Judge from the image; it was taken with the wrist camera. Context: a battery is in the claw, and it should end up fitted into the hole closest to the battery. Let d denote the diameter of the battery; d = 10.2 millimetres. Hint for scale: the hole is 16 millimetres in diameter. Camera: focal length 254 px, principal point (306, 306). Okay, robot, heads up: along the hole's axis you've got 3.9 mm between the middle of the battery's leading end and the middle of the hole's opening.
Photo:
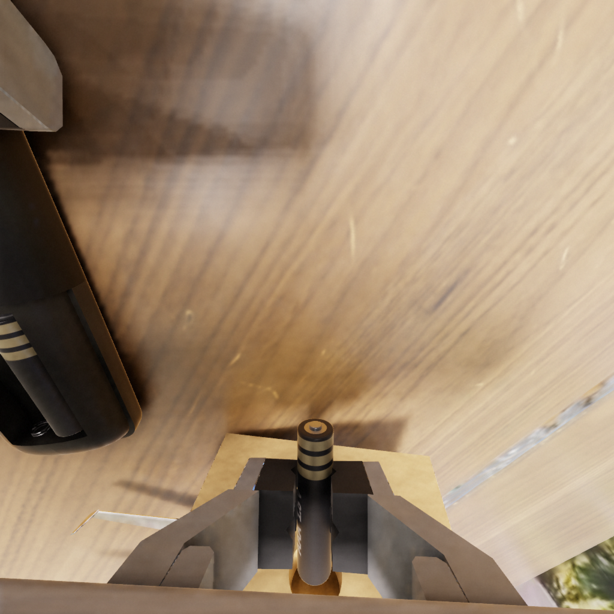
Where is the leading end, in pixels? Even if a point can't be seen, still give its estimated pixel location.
(314, 566)
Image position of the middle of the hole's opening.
(315, 573)
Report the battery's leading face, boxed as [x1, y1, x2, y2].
[297, 548, 331, 586]
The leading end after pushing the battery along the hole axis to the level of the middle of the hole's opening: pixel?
(314, 571)
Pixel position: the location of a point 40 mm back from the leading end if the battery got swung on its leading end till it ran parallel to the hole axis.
(314, 491)
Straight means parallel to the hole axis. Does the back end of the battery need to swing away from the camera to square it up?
No
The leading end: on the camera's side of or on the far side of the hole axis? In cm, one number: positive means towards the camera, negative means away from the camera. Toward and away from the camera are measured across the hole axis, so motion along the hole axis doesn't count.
-0.03
